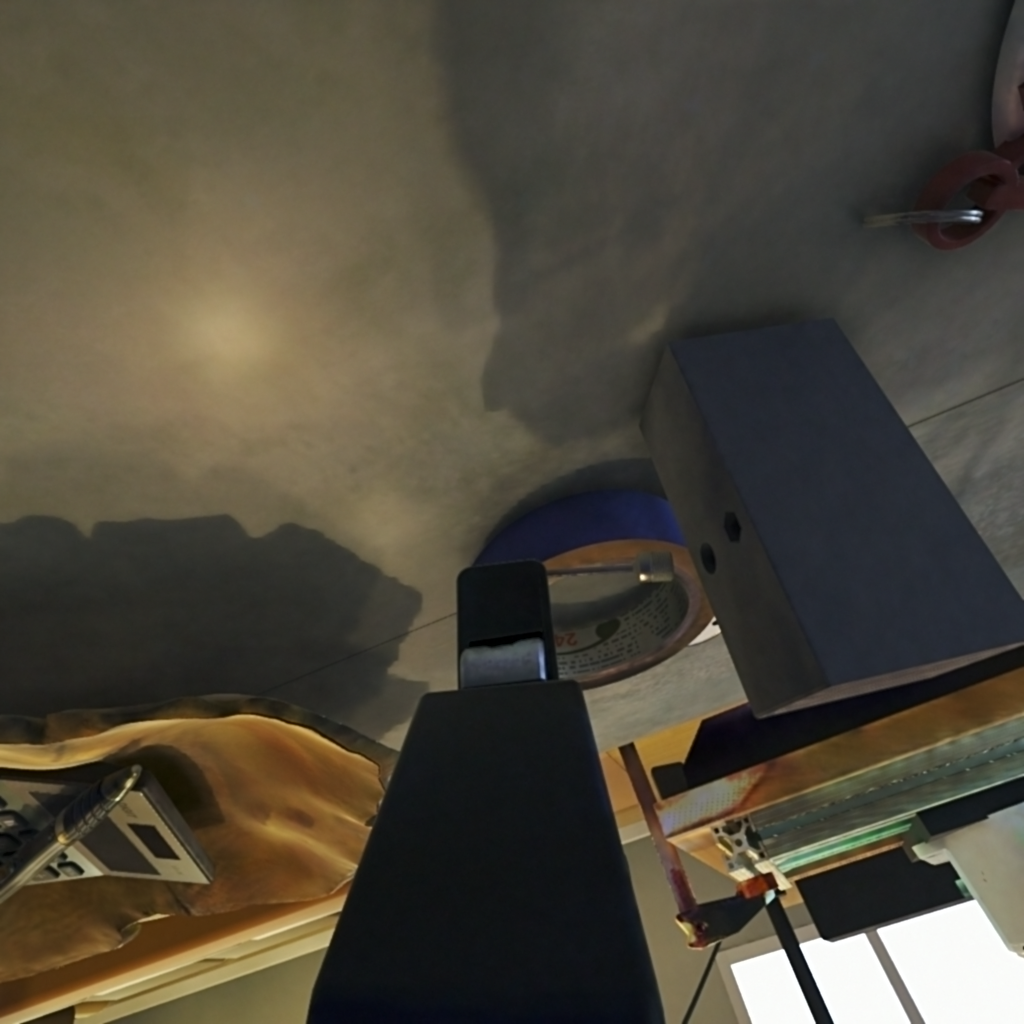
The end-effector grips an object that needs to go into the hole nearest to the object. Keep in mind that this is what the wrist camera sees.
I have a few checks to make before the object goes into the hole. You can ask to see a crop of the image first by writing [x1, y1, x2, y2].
[530, 450, 810, 730]
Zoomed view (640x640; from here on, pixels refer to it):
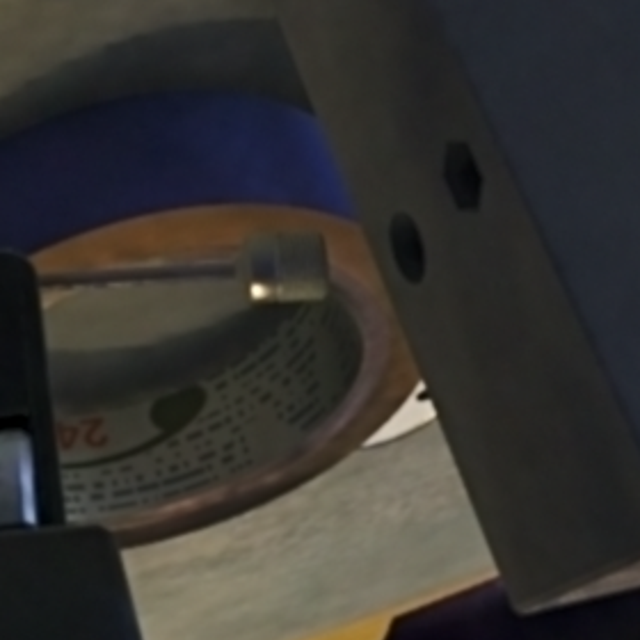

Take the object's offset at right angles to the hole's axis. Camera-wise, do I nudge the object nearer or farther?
farther

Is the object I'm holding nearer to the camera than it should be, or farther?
It's nearer than it should be.

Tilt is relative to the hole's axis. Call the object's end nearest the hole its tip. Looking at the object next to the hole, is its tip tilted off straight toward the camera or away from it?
Its tip is tilted off toward the camera.

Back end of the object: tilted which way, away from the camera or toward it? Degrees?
Away from the camera, 11°
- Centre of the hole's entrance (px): [407, 247]
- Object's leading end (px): [323, 264]
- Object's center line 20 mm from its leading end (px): [136, 276]
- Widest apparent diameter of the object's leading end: 70 px
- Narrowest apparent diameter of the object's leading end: 12 px
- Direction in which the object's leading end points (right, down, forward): [0.99, -0.08, -0.09]
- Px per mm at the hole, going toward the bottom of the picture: 9.0
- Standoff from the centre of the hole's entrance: 12.1 mm
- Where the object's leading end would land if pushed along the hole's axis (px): [428, 243]
